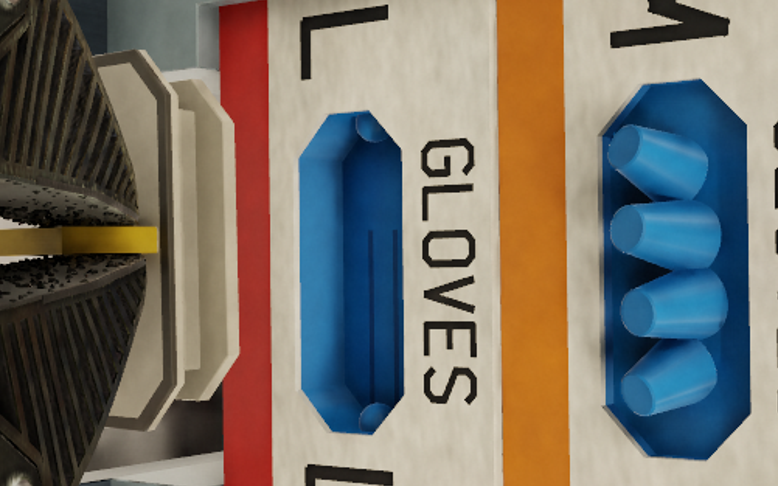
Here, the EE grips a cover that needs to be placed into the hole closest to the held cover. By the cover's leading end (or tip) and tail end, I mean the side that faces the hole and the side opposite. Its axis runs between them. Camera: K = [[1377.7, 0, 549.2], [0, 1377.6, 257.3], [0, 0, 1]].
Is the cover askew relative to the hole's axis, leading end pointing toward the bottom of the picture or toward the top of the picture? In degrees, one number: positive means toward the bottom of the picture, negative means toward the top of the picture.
-1
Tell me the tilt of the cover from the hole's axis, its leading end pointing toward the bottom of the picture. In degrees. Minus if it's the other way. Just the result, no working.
-1
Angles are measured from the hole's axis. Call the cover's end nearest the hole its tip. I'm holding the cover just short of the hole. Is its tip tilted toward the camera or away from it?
Toward the camera.
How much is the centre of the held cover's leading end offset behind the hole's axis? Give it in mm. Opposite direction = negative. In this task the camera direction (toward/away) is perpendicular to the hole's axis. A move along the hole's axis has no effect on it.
+1.9
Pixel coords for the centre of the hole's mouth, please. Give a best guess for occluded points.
(347, 271)
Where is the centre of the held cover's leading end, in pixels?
(185, 240)
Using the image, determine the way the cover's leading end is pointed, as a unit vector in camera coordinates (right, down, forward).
[0.60, -0.02, 0.80]
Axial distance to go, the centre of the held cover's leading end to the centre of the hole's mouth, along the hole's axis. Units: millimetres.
35.9 mm
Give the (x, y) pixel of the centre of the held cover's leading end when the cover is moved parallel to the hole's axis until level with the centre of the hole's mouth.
(339, 242)
